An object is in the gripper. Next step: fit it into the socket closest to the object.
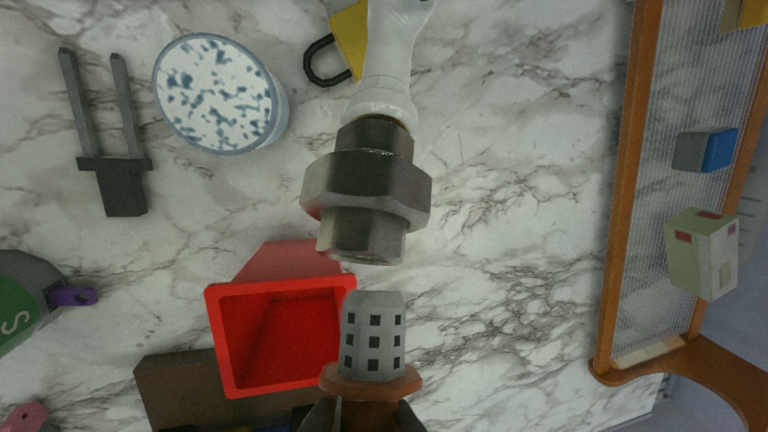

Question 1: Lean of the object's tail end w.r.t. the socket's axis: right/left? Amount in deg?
3.6 degrees right
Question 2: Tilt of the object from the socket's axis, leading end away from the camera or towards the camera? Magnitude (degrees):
0.7 degrees towards
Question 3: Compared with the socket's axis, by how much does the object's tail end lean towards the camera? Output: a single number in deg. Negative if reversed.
-0.7
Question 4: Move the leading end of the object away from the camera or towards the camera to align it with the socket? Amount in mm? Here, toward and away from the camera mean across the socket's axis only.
Hard to tell from this view: probably between 1.0 mm towards and 11.0 mm away. A closer look or another angle would help.
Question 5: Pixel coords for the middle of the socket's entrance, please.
[360, 260]
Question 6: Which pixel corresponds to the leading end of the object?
[374, 290]
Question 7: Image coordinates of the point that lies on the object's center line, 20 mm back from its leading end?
[370, 368]
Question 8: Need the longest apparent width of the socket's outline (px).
62
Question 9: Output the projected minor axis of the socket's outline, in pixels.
7
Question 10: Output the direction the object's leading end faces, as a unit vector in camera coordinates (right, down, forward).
[0.04, -0.96, 0.27]
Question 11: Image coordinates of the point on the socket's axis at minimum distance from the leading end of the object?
[356, 288]
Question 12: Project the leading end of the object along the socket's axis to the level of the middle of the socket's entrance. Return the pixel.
[378, 260]
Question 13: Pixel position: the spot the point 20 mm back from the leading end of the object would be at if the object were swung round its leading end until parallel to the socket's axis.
[366, 368]
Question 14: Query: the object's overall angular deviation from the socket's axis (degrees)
3.7
